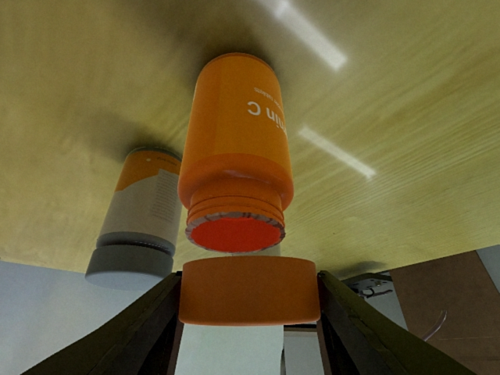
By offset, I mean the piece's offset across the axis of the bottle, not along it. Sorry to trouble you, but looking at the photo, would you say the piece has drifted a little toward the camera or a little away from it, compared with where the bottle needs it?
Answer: away
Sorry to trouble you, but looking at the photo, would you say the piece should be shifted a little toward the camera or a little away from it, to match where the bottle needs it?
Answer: toward
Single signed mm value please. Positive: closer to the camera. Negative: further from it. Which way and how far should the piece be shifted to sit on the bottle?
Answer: 2.8
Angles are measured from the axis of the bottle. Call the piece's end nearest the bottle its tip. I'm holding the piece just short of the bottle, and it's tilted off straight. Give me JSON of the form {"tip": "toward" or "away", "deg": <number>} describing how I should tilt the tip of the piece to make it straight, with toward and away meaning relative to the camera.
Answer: {"tip": "away", "deg": 10}
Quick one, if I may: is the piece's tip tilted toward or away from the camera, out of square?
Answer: Toward
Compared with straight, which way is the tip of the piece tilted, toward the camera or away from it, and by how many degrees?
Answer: Toward the camera, 10°
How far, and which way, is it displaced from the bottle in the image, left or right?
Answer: 5.3 mm right
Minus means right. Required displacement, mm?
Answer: 5.3 mm
